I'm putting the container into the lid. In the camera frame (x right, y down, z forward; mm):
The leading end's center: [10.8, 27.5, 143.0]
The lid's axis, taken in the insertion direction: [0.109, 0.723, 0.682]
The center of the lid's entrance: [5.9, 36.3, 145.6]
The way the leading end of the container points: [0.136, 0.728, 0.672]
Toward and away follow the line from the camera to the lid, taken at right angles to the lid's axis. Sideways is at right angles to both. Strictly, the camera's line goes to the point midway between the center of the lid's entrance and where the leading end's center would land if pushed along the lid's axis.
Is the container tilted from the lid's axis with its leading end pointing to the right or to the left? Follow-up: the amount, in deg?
2° right

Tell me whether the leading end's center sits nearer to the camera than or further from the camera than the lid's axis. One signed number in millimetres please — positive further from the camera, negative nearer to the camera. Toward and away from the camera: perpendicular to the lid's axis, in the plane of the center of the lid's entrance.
+4

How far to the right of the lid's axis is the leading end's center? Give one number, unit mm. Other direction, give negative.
+6

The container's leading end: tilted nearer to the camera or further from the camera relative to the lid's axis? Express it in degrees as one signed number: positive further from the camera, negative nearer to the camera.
-1
